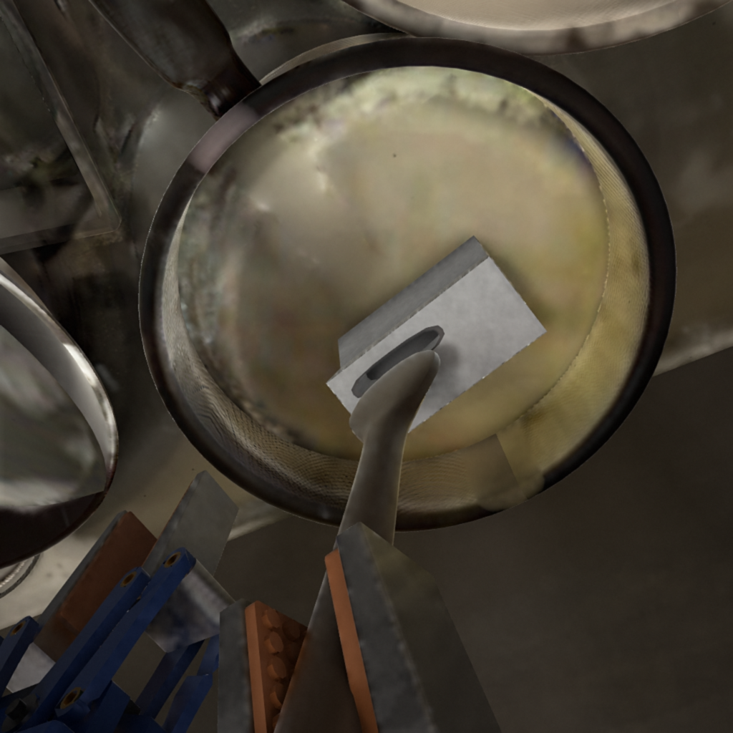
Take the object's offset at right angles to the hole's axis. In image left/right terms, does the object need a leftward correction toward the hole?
Yes

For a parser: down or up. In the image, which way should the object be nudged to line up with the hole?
up

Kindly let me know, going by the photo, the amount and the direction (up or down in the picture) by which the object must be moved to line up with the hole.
Up, 2 mm

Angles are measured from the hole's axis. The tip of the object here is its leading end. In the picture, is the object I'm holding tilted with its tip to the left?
Yes

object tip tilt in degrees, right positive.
-2.2

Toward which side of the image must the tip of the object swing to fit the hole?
Right

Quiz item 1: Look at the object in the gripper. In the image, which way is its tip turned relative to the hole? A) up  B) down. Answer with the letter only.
A
